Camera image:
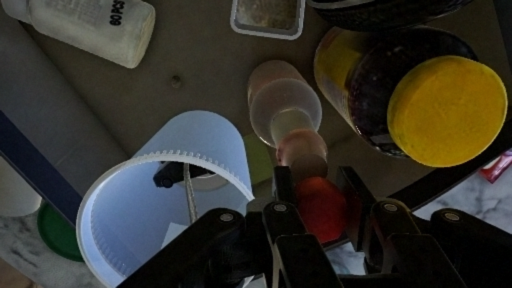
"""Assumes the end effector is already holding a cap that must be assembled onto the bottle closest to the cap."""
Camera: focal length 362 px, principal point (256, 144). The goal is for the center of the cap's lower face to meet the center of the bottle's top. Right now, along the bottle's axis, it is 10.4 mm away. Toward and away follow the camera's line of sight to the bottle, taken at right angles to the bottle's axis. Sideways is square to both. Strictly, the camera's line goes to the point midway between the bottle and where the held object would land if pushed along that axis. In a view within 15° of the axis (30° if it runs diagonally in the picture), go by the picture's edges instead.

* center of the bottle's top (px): (309, 171)
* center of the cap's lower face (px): (314, 202)
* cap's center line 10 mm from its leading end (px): (318, 212)
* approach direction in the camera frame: [-0.04, -0.37, 0.93]
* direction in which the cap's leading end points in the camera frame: [-0.03, -0.29, 0.96]
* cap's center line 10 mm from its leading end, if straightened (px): (318, 214)
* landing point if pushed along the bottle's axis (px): (309, 190)

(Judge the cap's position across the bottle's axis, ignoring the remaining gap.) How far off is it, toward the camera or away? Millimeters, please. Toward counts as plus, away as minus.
-9.9 mm

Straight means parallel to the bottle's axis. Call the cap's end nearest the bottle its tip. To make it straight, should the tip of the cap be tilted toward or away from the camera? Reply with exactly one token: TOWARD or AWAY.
TOWARD
